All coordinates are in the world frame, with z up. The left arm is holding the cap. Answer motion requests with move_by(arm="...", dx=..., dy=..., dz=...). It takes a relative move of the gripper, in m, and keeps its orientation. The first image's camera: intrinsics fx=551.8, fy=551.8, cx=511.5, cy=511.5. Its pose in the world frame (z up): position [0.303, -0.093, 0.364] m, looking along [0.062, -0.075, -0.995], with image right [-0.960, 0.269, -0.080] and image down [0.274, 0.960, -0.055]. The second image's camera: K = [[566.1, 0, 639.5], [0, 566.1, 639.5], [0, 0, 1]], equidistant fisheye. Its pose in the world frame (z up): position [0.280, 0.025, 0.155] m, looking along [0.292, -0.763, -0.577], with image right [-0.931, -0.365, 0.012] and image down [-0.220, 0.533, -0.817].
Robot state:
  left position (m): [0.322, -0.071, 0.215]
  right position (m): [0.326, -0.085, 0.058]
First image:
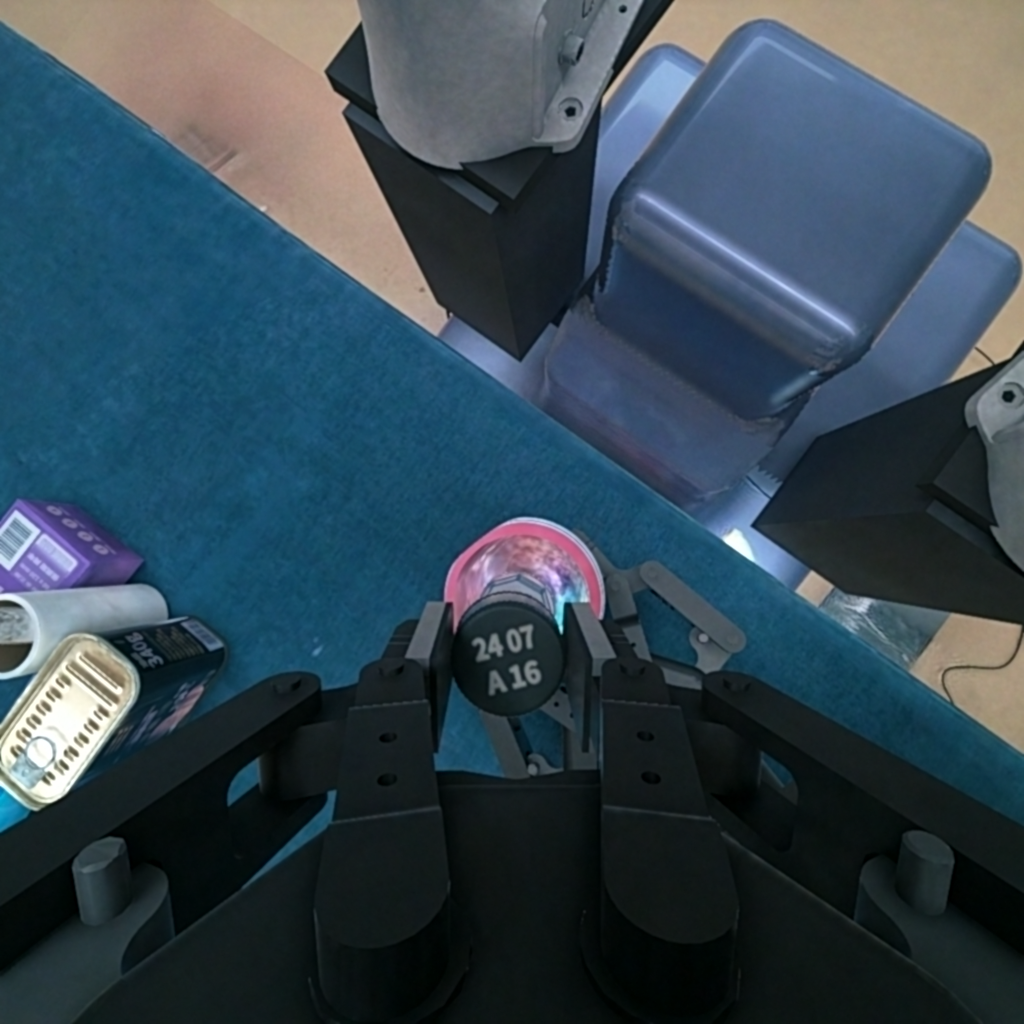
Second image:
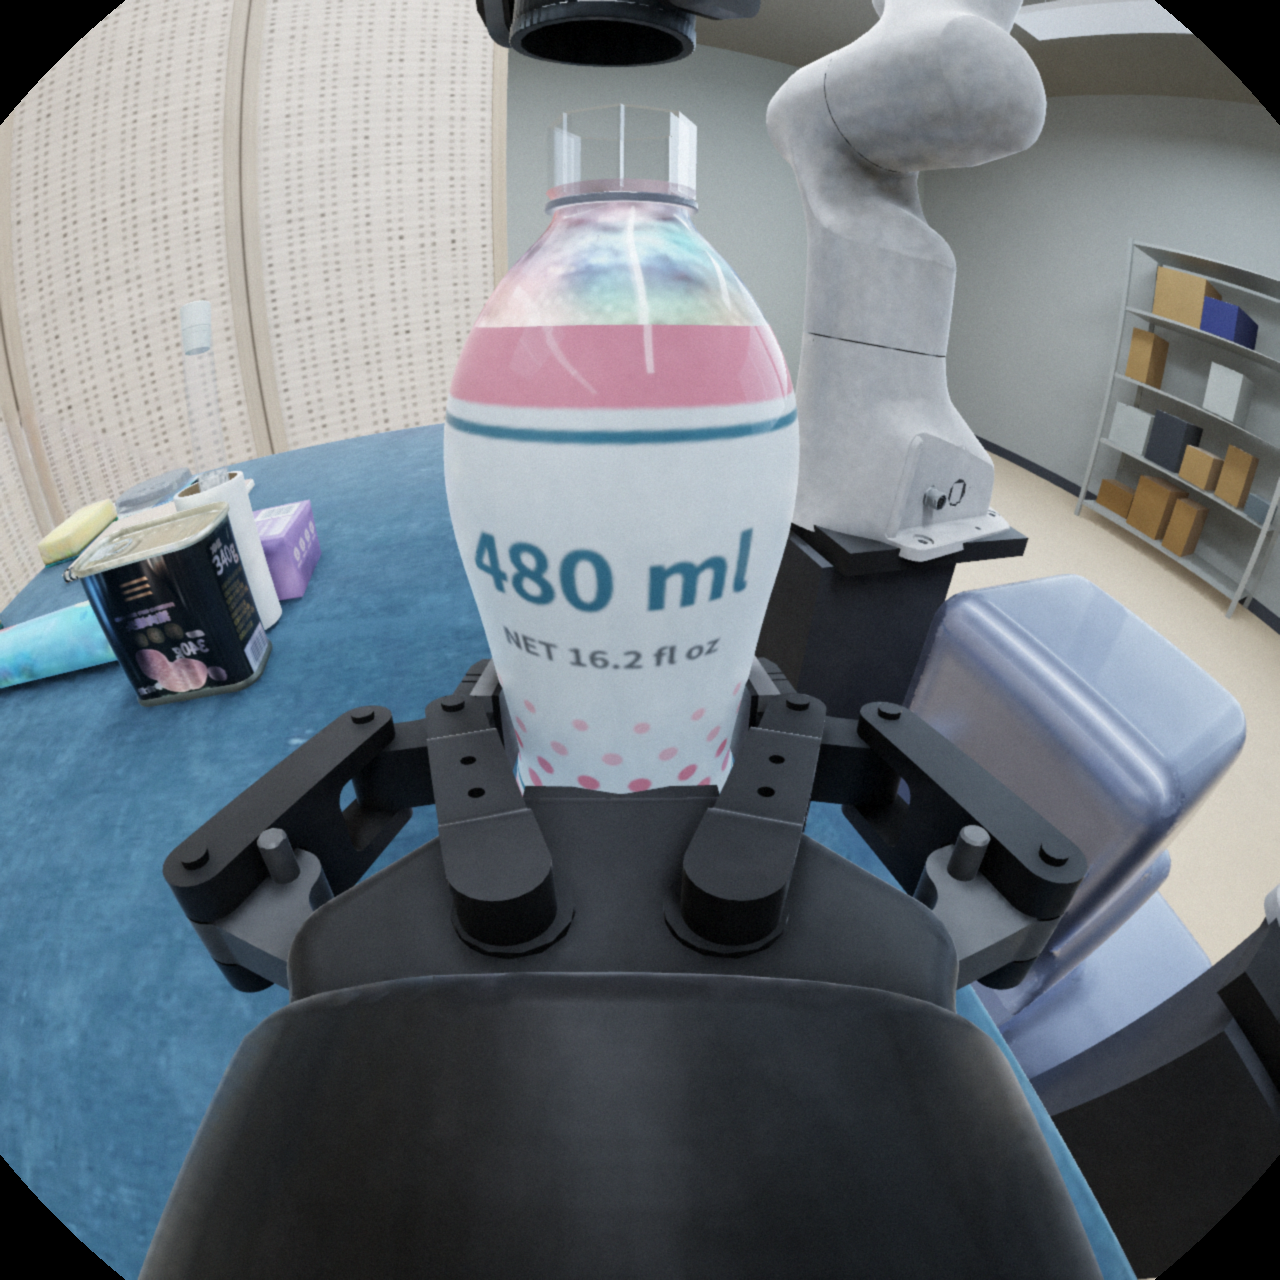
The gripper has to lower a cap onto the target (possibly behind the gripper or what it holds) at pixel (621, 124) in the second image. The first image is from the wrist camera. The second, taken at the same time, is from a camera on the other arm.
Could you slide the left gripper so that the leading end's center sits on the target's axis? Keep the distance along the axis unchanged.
move_by(arm="left", dx=-0.002, dy=-0.005, dz=0.000)
